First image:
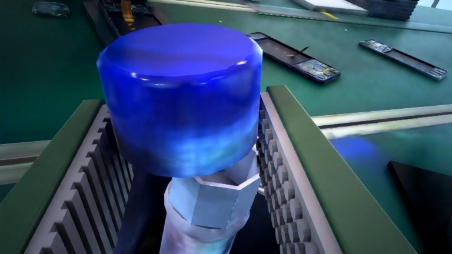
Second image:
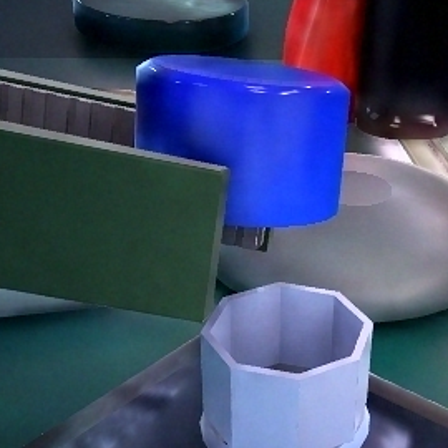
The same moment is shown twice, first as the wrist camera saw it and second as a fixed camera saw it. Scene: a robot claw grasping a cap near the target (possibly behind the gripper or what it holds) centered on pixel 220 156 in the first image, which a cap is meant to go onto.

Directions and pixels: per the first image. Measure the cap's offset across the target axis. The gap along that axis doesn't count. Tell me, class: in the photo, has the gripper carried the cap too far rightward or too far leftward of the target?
It has carried it too far leftward.
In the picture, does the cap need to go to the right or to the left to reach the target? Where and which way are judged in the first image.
It needs to go to the right.
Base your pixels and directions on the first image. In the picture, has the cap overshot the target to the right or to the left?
It has overshot to the left.
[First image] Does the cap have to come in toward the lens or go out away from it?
out
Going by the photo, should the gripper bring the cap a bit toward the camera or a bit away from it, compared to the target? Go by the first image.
A bit away from the camera, 14 mm.
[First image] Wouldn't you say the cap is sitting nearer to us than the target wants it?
Yes
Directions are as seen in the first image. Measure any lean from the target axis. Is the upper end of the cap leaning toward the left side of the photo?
Yes
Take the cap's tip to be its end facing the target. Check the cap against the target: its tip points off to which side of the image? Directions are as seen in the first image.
Right
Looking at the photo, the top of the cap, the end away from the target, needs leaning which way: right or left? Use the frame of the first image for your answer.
right
